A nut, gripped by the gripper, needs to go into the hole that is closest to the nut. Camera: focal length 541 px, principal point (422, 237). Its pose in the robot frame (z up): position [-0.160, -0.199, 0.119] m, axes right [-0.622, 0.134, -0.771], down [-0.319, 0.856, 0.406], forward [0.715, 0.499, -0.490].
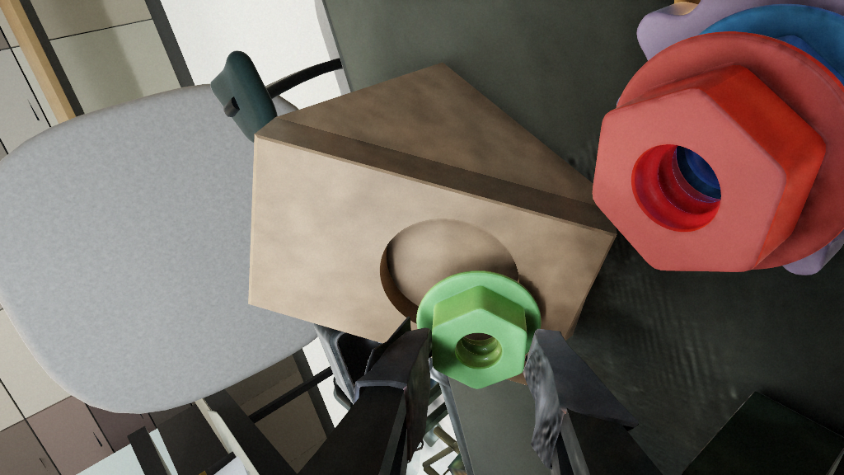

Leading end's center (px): (478, 320)
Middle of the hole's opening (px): (447, 280)
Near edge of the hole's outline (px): (458, 220)
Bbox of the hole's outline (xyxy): [379, 219, 518, 333]
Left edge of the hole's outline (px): (379, 266)
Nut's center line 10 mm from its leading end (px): (478, 343)
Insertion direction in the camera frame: [0.19, -0.52, 0.84]
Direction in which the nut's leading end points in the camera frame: [0.08, -0.49, 0.87]
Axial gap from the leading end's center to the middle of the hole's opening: 5 mm
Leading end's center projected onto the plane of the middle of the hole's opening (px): (479, 308)
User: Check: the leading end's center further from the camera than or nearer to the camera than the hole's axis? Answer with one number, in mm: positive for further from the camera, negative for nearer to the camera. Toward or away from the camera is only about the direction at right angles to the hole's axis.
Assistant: 8
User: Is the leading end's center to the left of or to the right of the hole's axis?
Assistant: Right
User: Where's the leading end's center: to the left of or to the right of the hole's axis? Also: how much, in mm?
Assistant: 11 mm right
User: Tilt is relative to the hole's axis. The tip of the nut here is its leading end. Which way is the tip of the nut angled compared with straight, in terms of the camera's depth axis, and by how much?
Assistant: Away from the camera, 3°
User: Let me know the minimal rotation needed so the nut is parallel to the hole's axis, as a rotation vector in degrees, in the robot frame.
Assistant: [-1, 6, -1]
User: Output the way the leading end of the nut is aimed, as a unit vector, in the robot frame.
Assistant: [0.73, 0.02, -0.69]
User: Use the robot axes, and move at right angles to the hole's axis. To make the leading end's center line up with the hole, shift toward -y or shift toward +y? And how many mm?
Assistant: 10 mm -y
